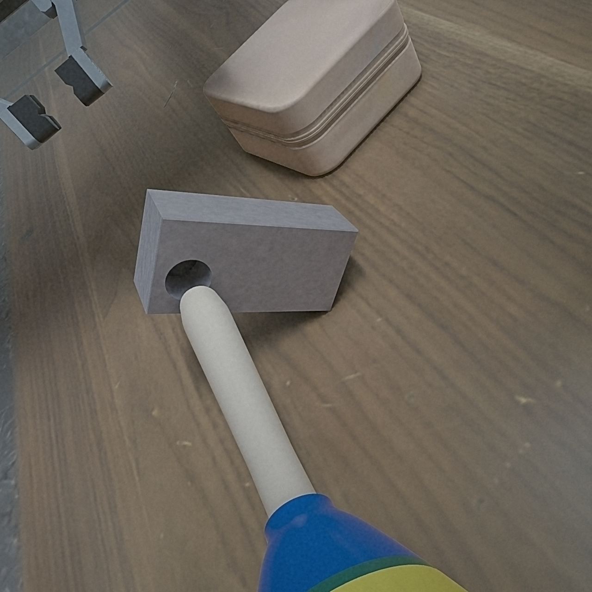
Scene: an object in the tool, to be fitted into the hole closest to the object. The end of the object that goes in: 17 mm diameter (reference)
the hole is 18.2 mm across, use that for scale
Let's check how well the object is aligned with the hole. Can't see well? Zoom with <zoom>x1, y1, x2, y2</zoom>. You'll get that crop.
<zoom>70, 190, 300, 420</zoom>
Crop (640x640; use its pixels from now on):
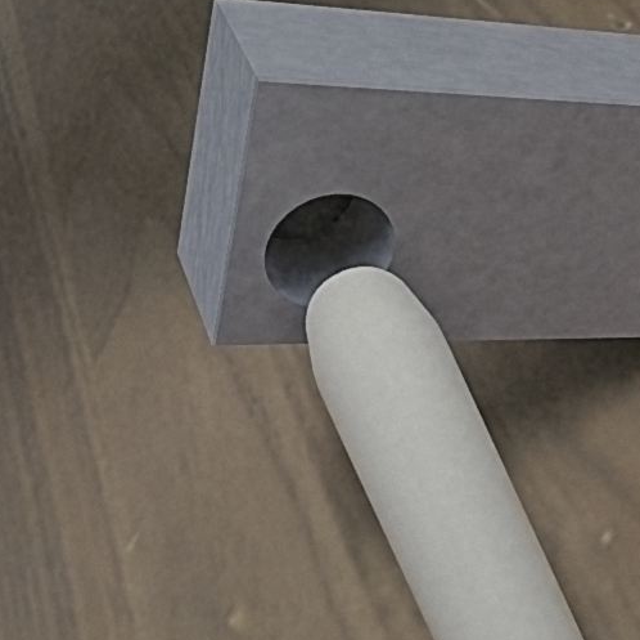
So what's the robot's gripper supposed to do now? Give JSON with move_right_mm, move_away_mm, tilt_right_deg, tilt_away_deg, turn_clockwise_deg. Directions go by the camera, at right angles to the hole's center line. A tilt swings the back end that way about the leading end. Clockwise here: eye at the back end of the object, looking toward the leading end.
{"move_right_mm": 0.3, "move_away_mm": -3.8, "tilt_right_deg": 2, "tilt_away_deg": 6, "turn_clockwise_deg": 0}
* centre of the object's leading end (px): [355, 305]
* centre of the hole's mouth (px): [330, 251]
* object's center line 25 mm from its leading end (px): [401, 406]
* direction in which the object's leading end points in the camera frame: [-0.36, -0.49, 0.80]
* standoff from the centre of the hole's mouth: 8.2 mm
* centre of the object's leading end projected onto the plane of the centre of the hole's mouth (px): [338, 272]
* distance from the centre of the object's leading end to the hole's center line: 3.8 mm
